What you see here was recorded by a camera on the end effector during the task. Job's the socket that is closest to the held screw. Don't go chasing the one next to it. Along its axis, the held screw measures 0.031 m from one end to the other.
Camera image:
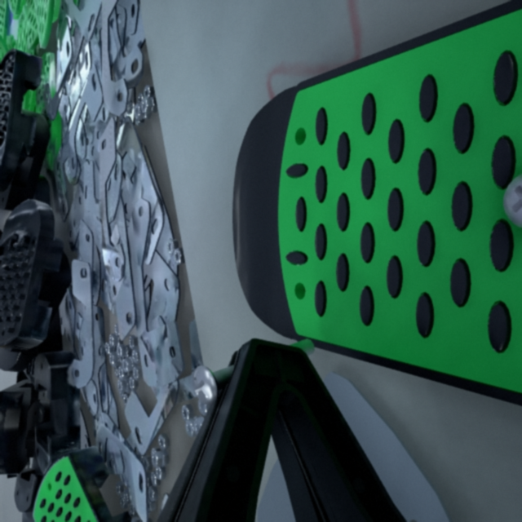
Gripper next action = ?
Swing the held screw's rear end 8 deg toward the top of the picture and 5 deg away from the viewer, pivoting on its leading end. Shift the held screw 13.6 mm toward the top of the picture and 6.2 mm away from the viewer. Then push it straight in.

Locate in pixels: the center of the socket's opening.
(300, 291)

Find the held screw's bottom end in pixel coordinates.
(308, 346)

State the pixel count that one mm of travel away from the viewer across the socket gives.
2.5

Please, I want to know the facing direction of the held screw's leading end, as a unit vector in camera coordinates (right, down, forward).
[0.75, -0.15, 0.64]

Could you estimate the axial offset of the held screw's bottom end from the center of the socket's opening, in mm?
4.5

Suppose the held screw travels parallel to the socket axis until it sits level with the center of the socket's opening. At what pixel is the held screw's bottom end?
(323, 344)
